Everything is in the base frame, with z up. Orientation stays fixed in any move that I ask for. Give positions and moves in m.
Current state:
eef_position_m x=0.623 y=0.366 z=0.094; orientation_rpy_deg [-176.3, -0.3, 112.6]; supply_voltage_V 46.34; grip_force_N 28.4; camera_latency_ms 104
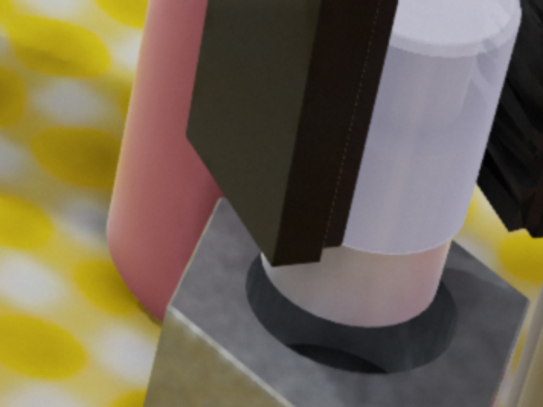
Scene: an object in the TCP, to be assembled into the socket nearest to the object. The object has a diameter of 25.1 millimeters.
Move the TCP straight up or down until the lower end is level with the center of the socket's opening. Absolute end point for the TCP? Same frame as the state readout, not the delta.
x=0.623 y=0.366 z=0.091
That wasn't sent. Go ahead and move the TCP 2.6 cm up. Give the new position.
x=0.623 y=0.366 z=0.120
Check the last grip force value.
28.4 N
